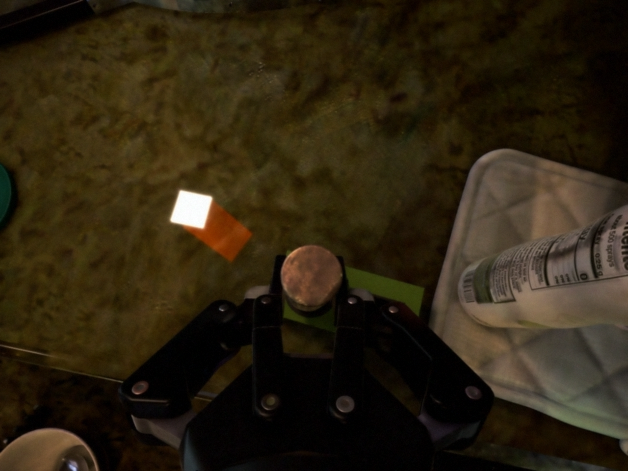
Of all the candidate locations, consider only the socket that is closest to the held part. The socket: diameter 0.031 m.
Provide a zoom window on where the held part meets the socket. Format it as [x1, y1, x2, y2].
[270, 250, 370, 350]
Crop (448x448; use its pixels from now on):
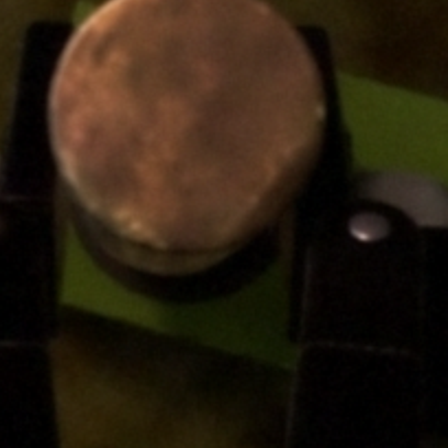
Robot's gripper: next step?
Shift the held part 2.0 mm right and 0.6 mm down in the image. Then guide it straight in.
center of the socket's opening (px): x=184, y=180
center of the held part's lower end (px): x=171, y=175
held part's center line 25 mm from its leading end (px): x=174, y=159
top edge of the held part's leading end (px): x=171, y=77
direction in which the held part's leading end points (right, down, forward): [-0.03, 0.23, 0.97]
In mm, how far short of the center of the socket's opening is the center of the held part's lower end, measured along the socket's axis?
Can't tell exactly from nearly end-on: about 0 to 26 mm. A side view would help.
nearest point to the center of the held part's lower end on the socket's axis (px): x=184, y=179
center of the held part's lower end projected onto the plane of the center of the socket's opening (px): x=171, y=177
